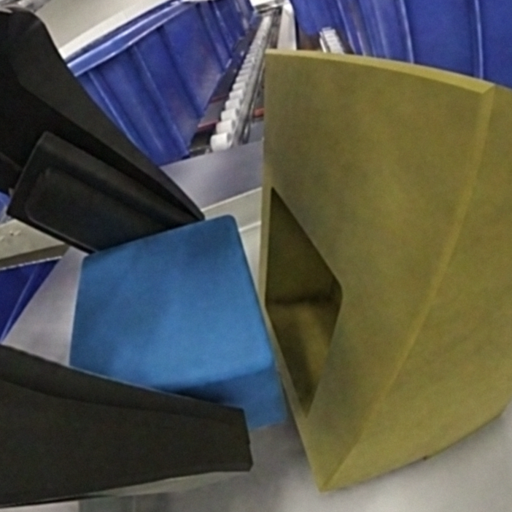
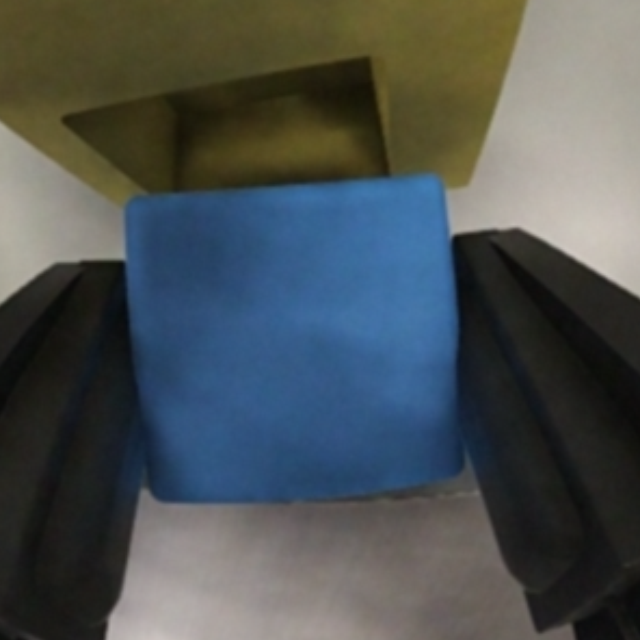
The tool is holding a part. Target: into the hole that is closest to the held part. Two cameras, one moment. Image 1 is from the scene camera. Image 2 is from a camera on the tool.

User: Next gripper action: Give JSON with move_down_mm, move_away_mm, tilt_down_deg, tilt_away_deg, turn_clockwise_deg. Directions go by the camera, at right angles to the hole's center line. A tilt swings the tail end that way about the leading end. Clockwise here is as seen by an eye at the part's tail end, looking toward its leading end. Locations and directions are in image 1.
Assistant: {"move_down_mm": -4.0, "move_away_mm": 2.4, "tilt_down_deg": -7, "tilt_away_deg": -11, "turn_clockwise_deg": -11}
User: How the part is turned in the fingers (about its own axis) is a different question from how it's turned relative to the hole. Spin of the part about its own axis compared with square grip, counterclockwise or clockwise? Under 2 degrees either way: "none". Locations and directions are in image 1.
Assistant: none
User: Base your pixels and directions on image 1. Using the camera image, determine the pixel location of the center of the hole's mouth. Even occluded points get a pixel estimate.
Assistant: (290, 300)
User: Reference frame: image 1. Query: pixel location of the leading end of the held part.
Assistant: (263, 322)
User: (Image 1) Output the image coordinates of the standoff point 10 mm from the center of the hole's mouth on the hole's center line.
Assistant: (248, 306)
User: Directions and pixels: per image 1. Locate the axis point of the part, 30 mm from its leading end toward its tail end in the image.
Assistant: (137, 352)
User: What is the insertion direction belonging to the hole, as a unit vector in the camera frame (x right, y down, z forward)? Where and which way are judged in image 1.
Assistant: [0.99, -0.11, 0.12]
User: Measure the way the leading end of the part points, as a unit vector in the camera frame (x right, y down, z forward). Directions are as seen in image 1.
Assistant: [0.96, -0.26, -0.04]
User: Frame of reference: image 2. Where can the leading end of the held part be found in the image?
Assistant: (284, 202)
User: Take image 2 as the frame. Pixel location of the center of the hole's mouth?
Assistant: (249, 156)
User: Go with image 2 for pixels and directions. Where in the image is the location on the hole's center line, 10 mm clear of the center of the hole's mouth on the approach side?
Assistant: (252, 219)
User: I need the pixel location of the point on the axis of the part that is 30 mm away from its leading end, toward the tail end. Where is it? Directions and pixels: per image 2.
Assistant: (300, 406)
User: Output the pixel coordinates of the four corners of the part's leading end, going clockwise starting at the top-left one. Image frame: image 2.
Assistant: (120, 193), (445, 169), (385, 206), (182, 221)
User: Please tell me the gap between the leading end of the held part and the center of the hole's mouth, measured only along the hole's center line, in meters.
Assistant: 0.008 m
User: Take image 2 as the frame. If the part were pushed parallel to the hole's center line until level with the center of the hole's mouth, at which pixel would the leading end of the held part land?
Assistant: (280, 155)
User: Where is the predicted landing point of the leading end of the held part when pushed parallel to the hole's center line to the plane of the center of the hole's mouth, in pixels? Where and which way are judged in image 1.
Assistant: (296, 317)
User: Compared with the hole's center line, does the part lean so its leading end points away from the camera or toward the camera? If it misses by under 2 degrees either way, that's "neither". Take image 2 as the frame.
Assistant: toward
